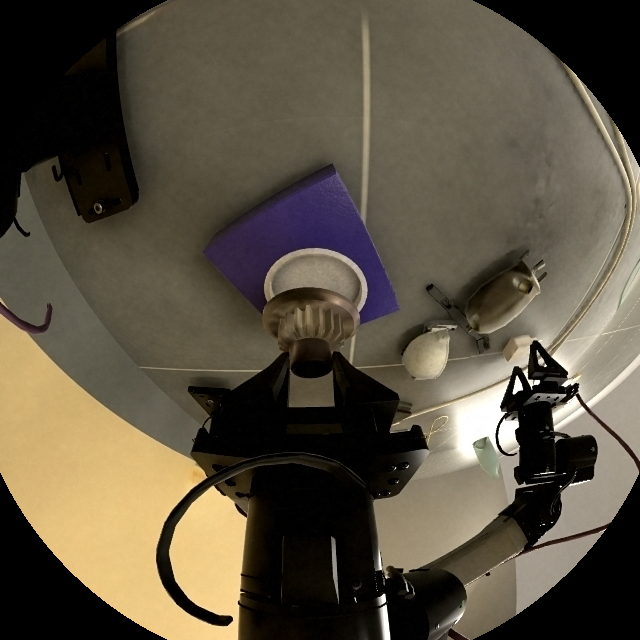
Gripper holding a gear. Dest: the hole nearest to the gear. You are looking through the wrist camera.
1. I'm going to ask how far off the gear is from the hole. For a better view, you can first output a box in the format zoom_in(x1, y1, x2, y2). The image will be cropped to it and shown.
zoom_in(220, 190, 440, 410)
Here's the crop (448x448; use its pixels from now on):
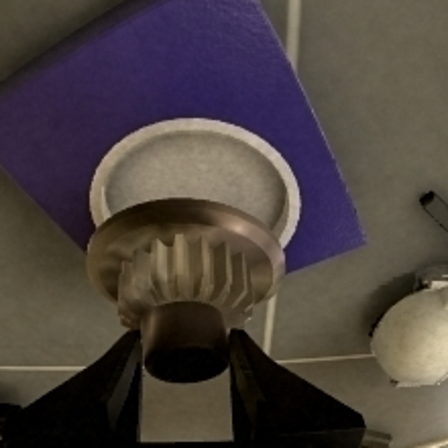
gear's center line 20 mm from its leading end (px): (186,305)
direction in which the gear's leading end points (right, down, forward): [-0.01, -0.81, 0.58]
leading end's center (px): (186,263)
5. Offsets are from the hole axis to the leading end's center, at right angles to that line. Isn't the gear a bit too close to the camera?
No
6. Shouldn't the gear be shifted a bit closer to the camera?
Yes
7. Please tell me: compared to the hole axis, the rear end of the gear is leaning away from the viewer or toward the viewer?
away
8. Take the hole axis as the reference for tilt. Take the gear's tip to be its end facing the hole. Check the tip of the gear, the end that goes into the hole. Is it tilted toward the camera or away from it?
Toward the camera
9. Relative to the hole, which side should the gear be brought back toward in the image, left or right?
Right
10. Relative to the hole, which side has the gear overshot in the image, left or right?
Left
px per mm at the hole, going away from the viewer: 1.8
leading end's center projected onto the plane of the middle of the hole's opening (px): (186,225)
